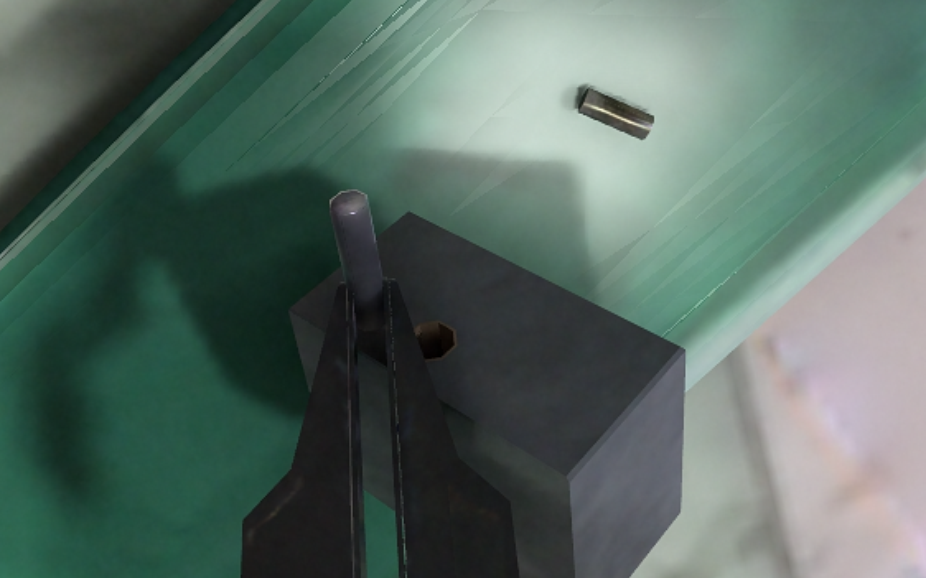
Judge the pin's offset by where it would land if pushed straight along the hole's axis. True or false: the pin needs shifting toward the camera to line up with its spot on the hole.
True
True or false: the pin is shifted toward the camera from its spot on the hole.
False
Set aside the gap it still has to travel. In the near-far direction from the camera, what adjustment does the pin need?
Move it nearer the camera.
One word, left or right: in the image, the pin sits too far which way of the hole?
left
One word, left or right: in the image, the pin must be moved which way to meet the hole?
right
